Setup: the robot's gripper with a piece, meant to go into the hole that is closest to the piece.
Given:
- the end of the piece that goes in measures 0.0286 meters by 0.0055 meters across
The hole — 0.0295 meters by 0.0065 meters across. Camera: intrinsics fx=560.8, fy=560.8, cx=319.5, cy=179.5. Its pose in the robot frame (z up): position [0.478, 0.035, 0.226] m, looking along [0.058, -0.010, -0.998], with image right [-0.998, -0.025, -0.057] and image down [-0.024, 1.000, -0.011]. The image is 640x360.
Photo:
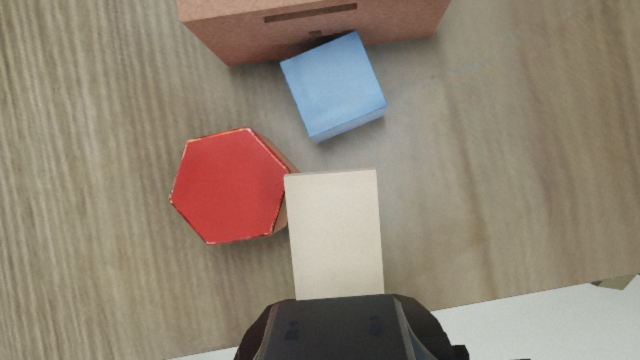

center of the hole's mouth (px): [309, 13]
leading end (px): [329, 171]
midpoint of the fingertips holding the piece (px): [343, 327]
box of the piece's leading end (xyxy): [283, 166, 376, 177]
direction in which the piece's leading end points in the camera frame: [-0.09, -0.95, -0.29]
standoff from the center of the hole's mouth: 49.6 mm
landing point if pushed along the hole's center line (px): [308, 13]

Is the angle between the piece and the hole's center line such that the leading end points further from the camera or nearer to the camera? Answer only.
nearer

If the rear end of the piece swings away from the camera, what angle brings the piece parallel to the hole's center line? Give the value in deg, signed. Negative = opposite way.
-18

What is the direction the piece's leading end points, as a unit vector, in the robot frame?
[0.10, -0.95, 0.30]

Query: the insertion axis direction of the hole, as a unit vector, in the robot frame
[0.16, -0.99, 0.00]

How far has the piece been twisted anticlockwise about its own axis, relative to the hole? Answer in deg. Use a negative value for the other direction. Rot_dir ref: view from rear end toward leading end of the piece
0

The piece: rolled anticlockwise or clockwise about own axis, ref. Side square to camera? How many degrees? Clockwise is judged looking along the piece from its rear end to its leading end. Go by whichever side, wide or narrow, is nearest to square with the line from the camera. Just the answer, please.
anticlockwise, 2°

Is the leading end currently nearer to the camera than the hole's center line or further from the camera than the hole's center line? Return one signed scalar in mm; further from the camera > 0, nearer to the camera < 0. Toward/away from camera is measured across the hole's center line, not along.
+0.3
